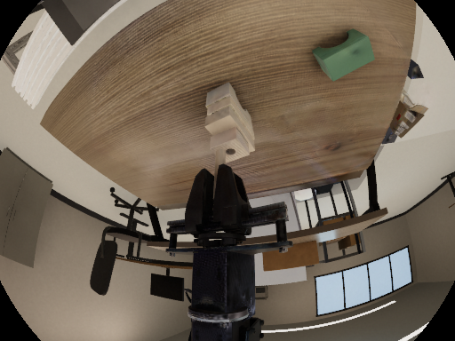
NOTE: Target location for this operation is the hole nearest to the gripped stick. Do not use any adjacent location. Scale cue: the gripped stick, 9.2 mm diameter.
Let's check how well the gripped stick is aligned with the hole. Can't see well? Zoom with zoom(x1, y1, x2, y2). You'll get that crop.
zoom(160, 90, 260, 190)
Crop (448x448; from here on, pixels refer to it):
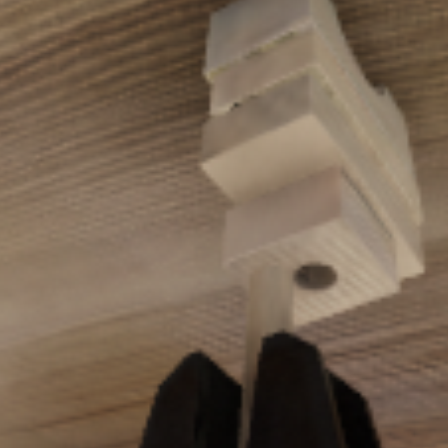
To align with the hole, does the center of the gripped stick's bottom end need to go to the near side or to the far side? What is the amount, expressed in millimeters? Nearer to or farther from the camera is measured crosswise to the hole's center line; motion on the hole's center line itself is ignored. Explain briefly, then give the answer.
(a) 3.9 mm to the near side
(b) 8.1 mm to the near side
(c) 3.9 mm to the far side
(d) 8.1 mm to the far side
Leading end at (271, 278), hole at (315, 278)
Gap along the axis ≈ 6.3 mm
Pushed straight in, it lands at (271, 255)
Its miss has a component of 23.6 px to the near side
Scale that way ≈ 2.93 px/mm
Offset = 23.6 / 2.93 = 8.1 mm
Final answer: d
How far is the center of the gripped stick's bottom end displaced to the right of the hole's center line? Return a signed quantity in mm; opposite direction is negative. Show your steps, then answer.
Leading end at (271, 278), hole at (315, 278)
Gap along the axis ≈ 6.3 mm
Pushed straight in, it lands at (271, 255)
Its miss has a component of 43.7 px left
Scale that way ≈ 4.61 px/mm
Offset = 43.7 / 4.61 = 9.5 mm
Final answer: -9.5
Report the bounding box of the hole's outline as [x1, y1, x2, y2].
[293, 264, 337, 291]
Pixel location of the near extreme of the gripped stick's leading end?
(270, 264)
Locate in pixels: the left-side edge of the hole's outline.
(293, 278)
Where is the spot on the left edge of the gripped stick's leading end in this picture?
(249, 278)
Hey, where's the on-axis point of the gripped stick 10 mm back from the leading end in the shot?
(269, 317)
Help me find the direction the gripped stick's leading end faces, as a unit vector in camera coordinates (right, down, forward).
[0.01, -0.84, 0.55]
